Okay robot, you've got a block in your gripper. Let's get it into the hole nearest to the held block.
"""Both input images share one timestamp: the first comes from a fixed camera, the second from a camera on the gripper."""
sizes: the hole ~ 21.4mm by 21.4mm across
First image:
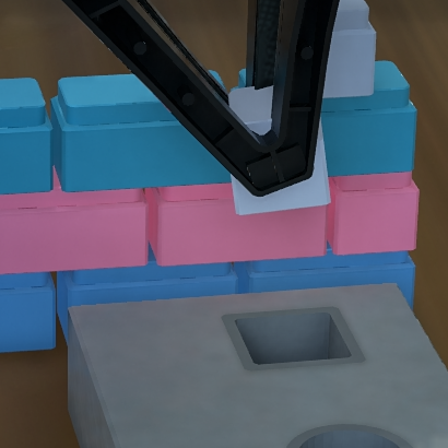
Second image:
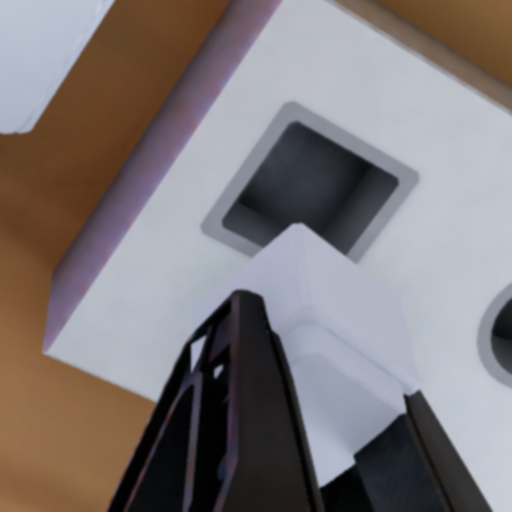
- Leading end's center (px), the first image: [281, 188]
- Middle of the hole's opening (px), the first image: [292, 337]
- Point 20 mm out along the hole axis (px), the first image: [295, 254]
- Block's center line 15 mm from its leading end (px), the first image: [273, 126]
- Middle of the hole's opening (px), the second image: [310, 202]
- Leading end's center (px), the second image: [296, 305]
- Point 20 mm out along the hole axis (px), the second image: [332, 267]
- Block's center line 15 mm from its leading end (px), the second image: [306, 390]
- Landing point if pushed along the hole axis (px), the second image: [268, 192]
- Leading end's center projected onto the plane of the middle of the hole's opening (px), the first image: [276, 324]

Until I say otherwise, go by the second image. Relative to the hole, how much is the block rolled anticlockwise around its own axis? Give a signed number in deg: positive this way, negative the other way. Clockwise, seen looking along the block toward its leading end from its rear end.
-10

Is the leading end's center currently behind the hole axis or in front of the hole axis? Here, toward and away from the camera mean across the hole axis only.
In front

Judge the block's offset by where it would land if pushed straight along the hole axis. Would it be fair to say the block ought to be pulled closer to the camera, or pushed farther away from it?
pushed

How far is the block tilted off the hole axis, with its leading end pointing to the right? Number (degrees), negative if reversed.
6

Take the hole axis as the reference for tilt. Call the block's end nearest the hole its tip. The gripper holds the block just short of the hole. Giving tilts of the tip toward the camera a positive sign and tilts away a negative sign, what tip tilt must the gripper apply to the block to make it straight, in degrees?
-7°

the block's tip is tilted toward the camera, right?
yes

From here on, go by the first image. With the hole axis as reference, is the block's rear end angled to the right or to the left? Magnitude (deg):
8° left

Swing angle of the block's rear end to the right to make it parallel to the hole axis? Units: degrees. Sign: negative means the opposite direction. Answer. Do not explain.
8
